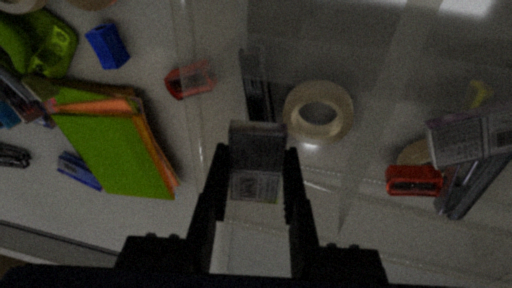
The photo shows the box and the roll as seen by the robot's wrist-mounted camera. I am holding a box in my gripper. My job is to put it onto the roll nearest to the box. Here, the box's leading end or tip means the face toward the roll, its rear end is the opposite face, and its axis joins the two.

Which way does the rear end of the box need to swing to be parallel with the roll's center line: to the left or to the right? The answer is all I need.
Left

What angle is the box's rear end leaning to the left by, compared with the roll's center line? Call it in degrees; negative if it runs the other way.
-9

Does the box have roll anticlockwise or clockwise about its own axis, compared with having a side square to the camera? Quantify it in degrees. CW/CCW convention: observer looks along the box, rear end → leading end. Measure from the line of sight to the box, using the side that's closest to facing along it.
Anticlockwise, 1°

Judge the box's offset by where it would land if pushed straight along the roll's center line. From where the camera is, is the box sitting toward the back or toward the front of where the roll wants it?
front

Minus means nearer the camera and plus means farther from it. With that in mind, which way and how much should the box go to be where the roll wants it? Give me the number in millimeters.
+1.8 mm

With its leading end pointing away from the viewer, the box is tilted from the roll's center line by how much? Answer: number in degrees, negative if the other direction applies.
4

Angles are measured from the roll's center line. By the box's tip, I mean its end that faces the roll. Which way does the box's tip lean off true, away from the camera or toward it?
Away

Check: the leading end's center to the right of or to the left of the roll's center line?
Left

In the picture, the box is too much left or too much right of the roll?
Too much left
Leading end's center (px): (256, 158)
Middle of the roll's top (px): (316, 120)
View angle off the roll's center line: 38°
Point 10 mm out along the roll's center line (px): (315, 129)
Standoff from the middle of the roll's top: 48.0 mm
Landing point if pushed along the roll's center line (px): (272, 108)
